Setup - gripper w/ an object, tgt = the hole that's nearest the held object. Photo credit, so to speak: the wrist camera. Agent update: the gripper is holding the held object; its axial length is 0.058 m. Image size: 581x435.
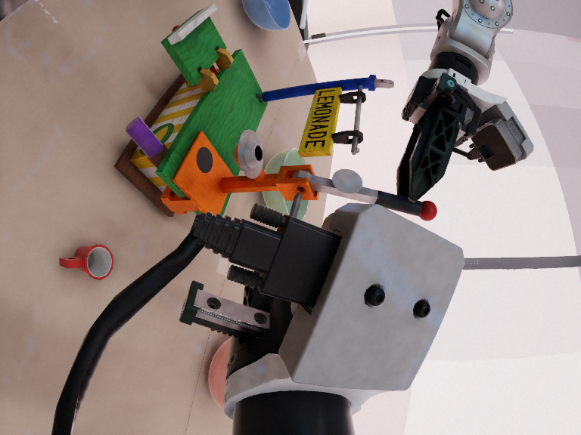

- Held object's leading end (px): (299, 193)
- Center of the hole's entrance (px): (300, 189)
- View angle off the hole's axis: 55 degrees
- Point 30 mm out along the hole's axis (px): (292, 223)
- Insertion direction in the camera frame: [0.22, -0.85, 0.48]
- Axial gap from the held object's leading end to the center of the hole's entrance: 3.7 mm
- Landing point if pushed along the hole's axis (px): (300, 189)
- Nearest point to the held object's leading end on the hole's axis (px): (299, 193)
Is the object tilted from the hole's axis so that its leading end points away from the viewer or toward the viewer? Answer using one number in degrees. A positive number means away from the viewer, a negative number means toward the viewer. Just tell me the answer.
-6
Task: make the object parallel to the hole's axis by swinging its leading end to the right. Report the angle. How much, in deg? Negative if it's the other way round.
-1
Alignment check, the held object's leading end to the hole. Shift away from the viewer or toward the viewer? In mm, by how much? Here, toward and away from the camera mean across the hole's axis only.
0.1 mm toward
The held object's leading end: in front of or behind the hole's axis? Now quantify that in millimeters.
0.1 mm behind
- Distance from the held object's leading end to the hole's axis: 0.2 mm
